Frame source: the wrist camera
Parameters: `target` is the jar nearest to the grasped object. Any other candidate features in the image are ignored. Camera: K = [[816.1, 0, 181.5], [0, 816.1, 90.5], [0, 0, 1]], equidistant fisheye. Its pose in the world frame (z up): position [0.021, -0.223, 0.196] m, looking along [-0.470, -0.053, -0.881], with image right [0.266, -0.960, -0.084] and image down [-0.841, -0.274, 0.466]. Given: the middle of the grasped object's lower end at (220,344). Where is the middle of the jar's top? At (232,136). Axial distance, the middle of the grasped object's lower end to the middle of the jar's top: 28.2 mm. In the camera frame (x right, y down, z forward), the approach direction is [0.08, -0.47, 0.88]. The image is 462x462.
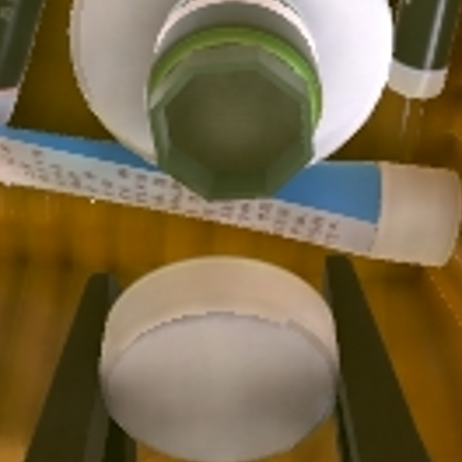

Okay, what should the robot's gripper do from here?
Swing the grasped object's rear end 2 degrees left and 2 degrees away from the camera, pivoting on its leading end. Move the grasped object 16.5 mm toward the camera. Then slide it straight on.

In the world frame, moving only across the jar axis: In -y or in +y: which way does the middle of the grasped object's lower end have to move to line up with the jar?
+y

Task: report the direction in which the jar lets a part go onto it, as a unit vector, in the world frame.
[0.00, 0.00, -1.00]

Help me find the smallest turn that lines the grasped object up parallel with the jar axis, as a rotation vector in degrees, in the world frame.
[-2, -3, 0]

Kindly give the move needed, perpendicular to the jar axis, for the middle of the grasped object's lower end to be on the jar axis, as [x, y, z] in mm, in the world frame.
[15.9, 4.3, 0.0]

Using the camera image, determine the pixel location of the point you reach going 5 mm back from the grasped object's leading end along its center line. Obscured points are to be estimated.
(220,369)

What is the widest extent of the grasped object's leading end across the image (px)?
231 px

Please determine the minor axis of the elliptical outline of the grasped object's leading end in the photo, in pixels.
168 px

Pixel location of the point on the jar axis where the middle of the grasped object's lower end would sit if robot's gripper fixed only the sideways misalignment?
(225,252)

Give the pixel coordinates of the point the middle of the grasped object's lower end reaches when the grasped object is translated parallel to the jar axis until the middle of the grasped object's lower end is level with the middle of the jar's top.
(228,222)

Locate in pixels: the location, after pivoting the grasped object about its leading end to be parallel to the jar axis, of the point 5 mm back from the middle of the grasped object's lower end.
(218,370)
